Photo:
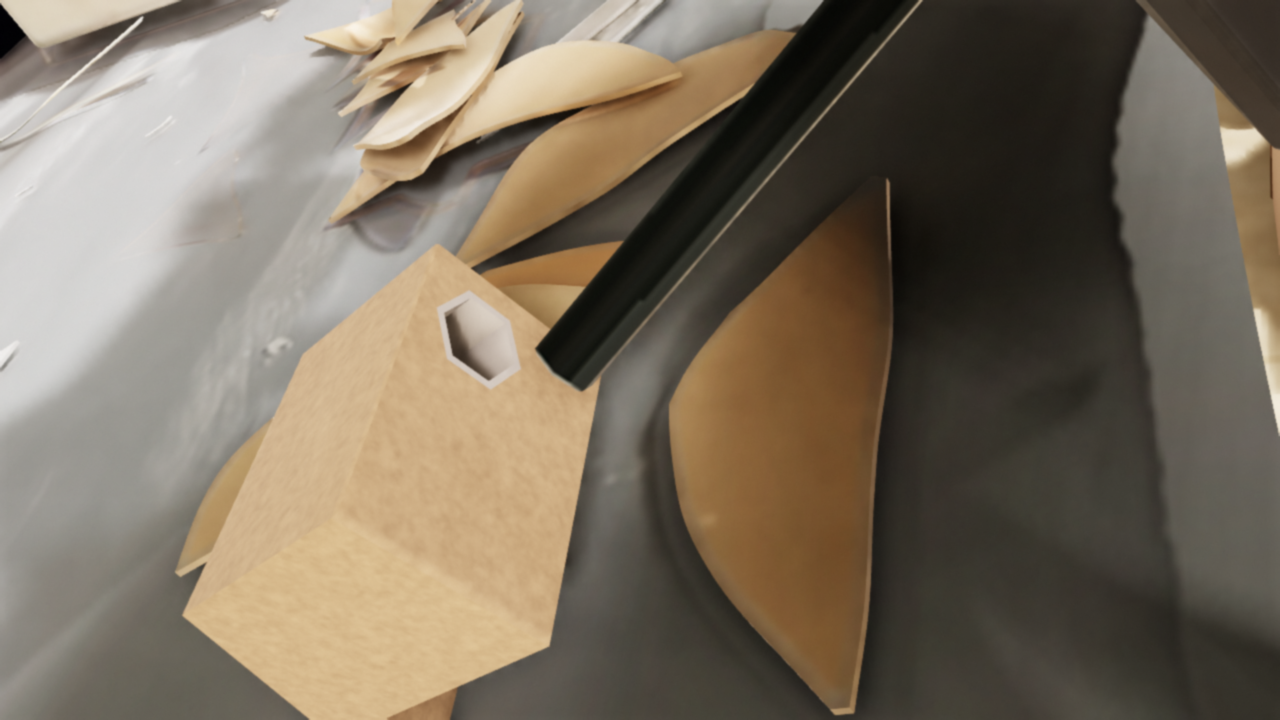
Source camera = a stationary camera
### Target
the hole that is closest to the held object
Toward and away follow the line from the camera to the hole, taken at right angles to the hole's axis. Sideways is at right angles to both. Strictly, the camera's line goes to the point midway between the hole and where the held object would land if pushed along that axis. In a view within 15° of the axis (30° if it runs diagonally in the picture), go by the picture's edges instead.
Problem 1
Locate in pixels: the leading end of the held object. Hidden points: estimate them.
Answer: (560, 370)
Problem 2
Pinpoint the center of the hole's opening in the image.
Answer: (479, 338)
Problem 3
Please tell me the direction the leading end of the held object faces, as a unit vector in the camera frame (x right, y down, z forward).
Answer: [-0.63, 0.73, 0.26]
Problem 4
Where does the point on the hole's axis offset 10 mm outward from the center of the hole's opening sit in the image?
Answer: (528, 303)
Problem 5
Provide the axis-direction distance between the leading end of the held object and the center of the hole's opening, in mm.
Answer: 11.8 mm
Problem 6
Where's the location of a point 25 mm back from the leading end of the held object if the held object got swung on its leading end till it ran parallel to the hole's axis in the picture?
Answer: (710, 273)
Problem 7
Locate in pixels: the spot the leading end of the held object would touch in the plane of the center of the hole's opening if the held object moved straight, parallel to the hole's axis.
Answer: (500, 410)
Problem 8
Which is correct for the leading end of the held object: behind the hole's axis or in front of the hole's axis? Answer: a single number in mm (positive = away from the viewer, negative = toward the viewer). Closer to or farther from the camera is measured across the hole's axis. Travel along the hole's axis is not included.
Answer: -4.7
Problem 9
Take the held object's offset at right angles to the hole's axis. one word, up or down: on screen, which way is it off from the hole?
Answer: down
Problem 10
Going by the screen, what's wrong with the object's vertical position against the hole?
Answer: It's low
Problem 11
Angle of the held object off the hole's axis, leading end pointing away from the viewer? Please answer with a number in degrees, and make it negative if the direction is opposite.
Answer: -19.9
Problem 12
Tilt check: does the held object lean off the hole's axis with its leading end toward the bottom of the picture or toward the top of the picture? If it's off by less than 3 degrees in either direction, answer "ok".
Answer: down
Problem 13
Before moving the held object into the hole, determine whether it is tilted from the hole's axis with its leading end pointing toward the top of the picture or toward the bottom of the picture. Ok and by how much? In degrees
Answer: down, 15.1 degrees
